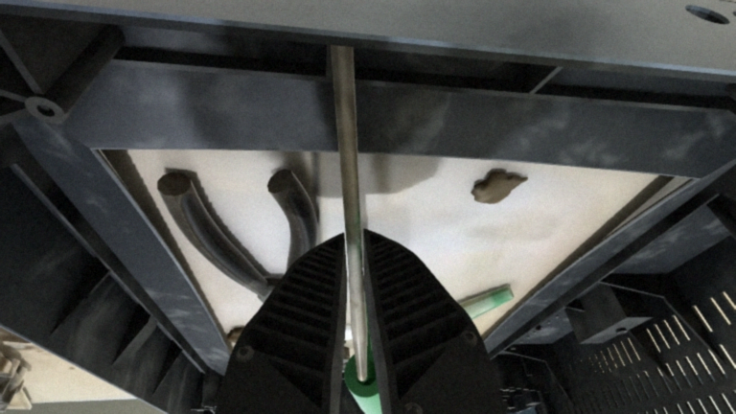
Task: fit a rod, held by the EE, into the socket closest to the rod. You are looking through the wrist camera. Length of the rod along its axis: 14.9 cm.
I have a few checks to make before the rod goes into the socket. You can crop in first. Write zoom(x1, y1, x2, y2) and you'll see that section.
zoom(330, 314, 430, 414)
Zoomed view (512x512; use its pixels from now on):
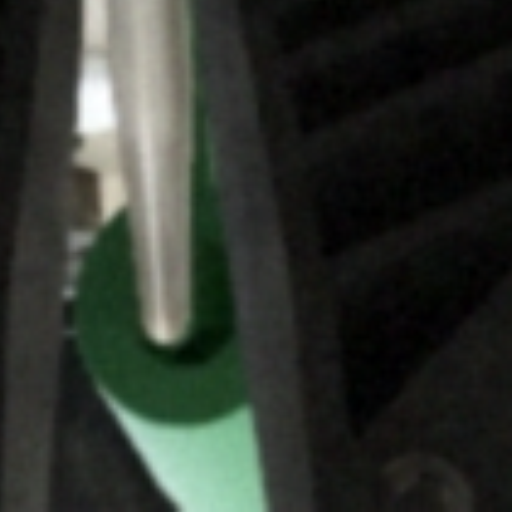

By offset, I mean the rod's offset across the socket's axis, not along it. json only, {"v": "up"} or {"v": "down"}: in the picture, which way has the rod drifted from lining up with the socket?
{"v": "down"}

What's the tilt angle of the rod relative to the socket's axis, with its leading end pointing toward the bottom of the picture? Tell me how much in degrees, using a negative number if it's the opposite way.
15

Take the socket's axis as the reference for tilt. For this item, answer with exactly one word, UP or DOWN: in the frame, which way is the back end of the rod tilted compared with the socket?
UP

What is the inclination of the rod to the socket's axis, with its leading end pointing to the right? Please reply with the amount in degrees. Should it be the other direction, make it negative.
-4
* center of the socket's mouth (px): (185, 300)
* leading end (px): (165, 320)
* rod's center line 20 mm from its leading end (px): (158, 201)
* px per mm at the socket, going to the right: 10.3
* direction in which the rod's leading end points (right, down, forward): [0.02, 0.80, 0.60]
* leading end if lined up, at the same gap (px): (175, 275)
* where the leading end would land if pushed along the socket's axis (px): (175, 343)
